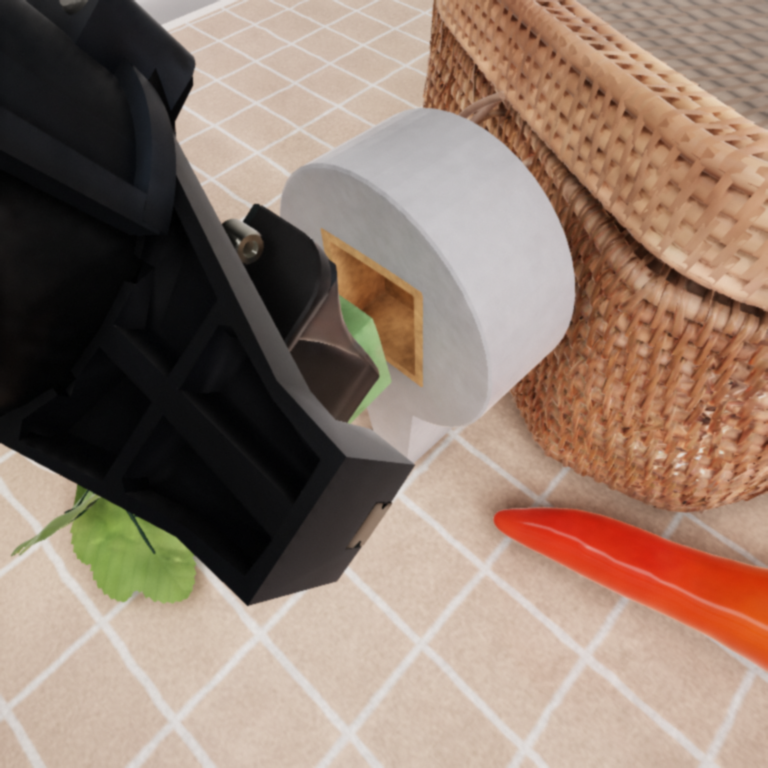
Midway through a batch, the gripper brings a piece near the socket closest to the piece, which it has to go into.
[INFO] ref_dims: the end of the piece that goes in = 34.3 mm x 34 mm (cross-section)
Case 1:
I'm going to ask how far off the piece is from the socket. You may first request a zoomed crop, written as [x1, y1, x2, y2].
[210, 220, 450, 460]
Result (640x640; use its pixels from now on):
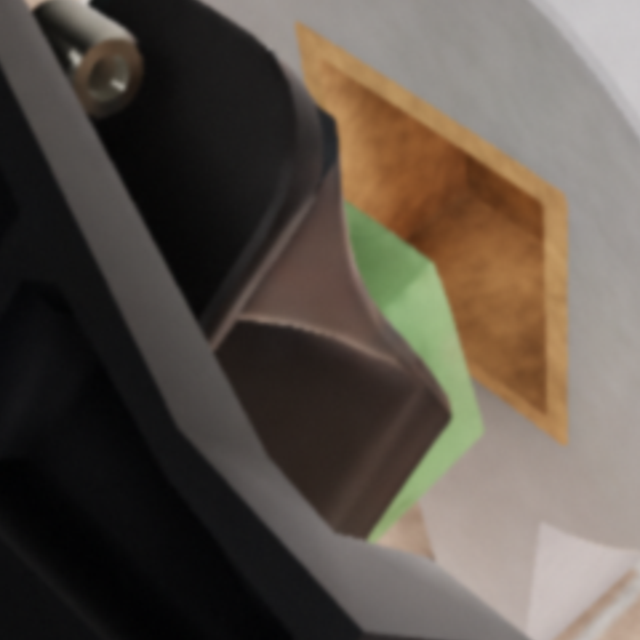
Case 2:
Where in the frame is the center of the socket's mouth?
(436, 242)
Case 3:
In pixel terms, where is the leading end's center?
(363, 277)
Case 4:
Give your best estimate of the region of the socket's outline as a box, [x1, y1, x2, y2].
[315, 52, 549, 419]
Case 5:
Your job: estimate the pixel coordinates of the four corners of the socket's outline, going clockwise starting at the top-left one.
(315, 52), (542, 201), (549, 419), (355, 273)
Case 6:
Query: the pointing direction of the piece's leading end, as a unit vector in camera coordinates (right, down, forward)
[0.68, -0.69, 0.25]
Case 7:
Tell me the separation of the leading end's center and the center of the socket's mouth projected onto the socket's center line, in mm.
10.9 mm
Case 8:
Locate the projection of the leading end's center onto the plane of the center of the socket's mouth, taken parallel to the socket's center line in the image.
(432, 227)
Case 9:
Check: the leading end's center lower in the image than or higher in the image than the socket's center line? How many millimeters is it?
Higher, 1.7 mm
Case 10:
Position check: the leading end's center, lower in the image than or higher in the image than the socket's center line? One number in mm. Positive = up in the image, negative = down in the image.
1.7
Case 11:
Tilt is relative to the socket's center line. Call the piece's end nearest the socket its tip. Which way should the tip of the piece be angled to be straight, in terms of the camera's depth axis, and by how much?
Away from the camera, 7°
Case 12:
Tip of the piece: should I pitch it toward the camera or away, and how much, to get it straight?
Away, 7°
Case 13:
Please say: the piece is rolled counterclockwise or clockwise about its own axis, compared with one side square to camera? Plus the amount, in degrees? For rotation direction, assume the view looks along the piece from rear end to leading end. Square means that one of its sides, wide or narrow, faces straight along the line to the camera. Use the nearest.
Counterclockwise, 36°
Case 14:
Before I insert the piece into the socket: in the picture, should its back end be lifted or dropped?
Lifted
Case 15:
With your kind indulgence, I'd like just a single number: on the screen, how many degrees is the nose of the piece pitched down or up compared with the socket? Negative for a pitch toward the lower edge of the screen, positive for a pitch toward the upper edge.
+7°
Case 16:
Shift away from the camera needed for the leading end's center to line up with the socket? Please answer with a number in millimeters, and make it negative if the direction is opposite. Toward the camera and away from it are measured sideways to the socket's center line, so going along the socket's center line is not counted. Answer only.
1.4
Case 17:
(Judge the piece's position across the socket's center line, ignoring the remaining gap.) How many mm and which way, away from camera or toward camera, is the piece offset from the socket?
1.4 mm toward the camera.
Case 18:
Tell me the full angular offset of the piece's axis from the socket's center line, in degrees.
10°
